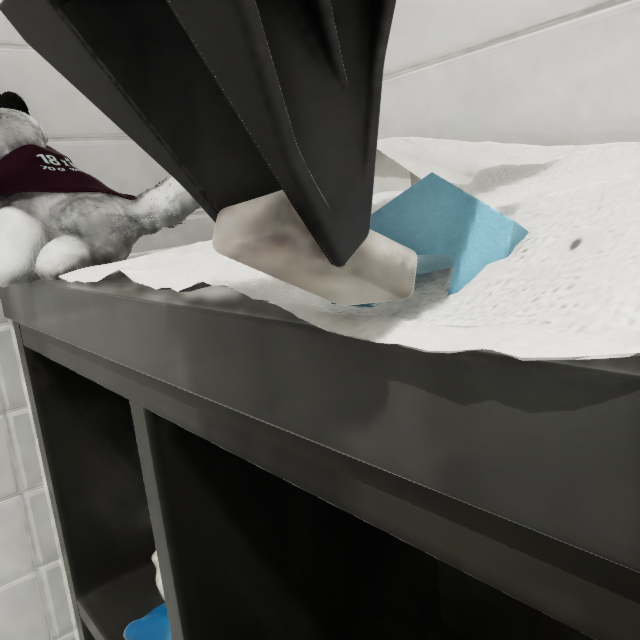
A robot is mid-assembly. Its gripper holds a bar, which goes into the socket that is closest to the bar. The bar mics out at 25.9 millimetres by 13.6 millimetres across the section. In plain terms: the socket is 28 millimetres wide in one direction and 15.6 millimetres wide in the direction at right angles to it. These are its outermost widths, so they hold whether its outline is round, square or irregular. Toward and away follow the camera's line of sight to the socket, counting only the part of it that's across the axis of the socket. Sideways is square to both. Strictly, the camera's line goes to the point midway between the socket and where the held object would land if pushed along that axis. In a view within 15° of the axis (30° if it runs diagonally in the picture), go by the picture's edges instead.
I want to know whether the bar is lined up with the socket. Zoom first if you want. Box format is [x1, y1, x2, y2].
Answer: [170, 60, 520, 410]
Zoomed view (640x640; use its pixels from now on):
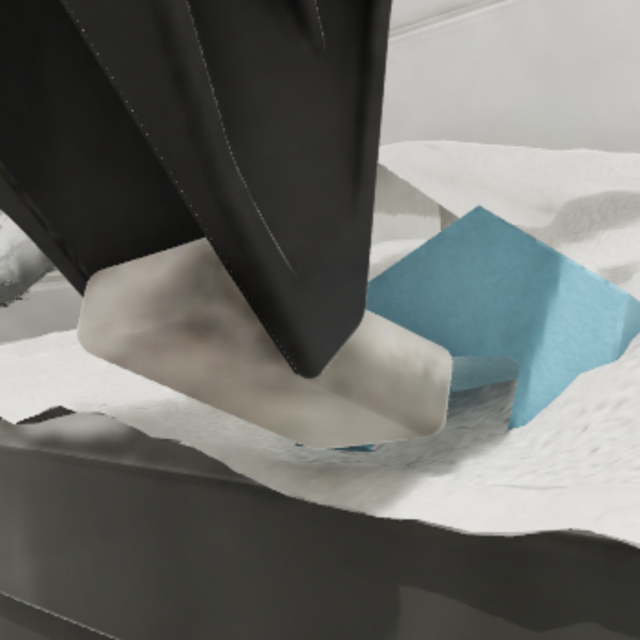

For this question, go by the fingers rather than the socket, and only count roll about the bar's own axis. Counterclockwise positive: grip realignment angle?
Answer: -6.7°

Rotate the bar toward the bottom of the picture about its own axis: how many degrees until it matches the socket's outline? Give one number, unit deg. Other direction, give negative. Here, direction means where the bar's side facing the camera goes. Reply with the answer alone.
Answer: +7.2

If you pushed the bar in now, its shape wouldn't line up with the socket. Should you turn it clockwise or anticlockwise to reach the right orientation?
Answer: Turn it clockwise.

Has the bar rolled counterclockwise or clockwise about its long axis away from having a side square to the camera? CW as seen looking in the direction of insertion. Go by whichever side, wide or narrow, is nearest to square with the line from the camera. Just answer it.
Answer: counterclockwise

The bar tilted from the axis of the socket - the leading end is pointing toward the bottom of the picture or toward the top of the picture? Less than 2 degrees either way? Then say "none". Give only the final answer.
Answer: none

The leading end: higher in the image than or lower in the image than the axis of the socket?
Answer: lower

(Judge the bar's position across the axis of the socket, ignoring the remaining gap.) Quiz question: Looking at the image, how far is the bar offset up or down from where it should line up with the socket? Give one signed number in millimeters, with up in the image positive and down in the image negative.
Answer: -3.1 mm

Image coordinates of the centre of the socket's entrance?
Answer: (436, 404)

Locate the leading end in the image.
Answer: (386, 403)

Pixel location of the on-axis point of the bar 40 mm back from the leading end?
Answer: (187, 311)

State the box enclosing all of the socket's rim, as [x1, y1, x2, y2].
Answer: [358, 354, 522, 457]

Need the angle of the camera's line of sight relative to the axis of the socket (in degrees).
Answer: 40.2 degrees

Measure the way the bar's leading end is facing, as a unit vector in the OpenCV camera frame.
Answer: [0.68, 0.24, 0.69]

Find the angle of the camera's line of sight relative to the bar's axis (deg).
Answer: 42.3 degrees

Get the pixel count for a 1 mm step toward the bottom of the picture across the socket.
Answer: 6.5

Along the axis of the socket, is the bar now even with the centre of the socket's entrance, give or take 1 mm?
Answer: no

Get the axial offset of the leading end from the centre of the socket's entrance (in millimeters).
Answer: 11.6 mm

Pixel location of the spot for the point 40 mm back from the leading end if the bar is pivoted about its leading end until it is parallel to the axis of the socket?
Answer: (187, 310)

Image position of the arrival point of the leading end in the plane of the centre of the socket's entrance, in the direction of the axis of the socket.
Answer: (432, 425)
